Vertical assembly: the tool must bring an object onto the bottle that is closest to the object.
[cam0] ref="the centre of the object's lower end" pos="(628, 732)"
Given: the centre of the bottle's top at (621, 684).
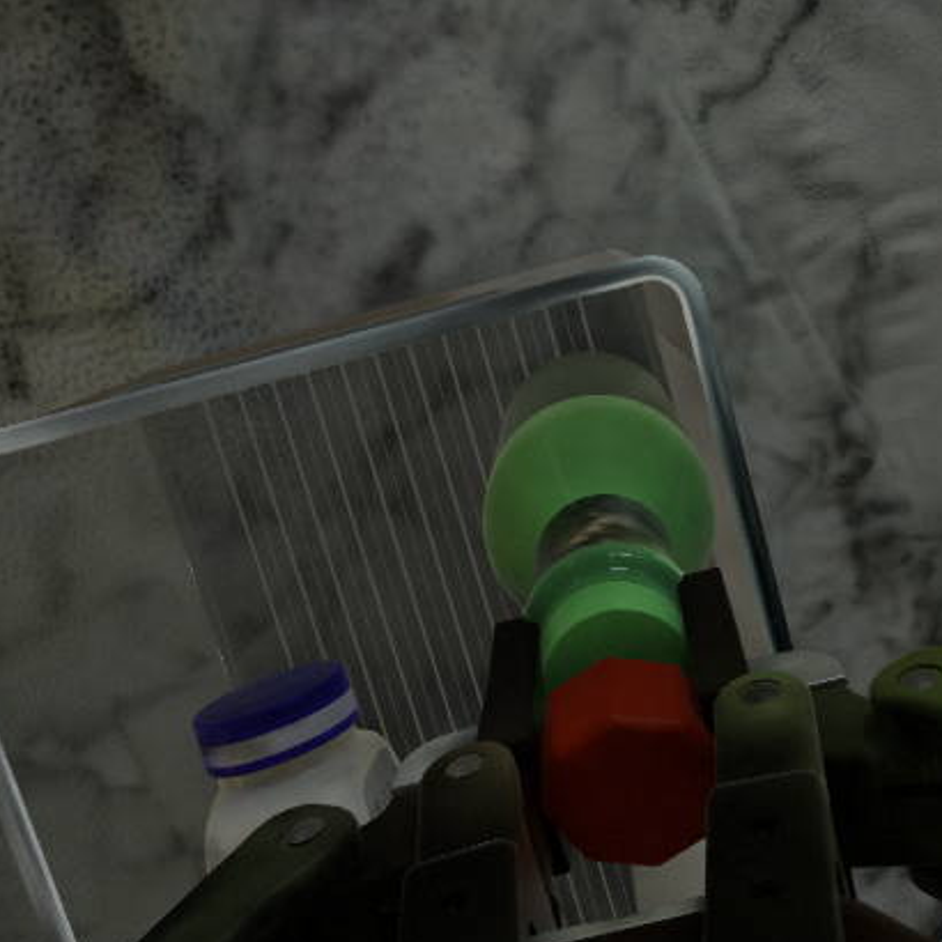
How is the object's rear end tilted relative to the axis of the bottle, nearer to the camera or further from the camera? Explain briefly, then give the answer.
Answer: If it were straight, the object would be seen about 24° from end-on
It's seen about 36° from end-on
Its rear end leans 36 - 24 = 12° further from the camera, so its leading end points nearer to the camera
Final answer: further
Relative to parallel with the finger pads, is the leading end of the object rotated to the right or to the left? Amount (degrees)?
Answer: 0°
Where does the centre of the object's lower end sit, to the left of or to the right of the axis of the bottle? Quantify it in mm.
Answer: right, 0.1 mm
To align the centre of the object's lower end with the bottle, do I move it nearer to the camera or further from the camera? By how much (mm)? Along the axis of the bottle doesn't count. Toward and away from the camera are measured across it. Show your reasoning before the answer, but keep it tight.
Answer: Leading end at (628, 732), bottle at (621, 684)
Gap along the axis ≈ 6.4 mm
Pushed straight on, it lands at (625, 713)
Its miss has a component of 29.6 px further from the camera
Scale that way ≈ 6.8 px/mm
Offset = 29.6 / 6.8 = 4.4 mm
Final answer: nearer, 4.4 mm
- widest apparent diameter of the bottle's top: 157 px
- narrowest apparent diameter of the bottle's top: 149 px
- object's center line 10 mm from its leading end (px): (633, 780)
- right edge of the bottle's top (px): (699, 673)
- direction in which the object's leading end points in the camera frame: [-0.08, -0.35, 0.93]
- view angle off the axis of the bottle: 22°
